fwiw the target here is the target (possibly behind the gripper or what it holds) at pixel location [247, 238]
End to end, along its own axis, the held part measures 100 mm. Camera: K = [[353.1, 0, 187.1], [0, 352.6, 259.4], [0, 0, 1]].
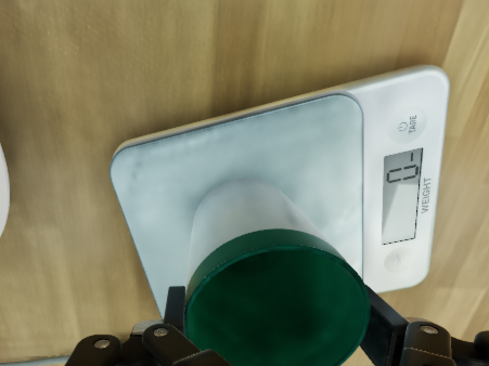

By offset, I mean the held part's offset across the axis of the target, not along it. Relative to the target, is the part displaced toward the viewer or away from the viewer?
Toward the viewer
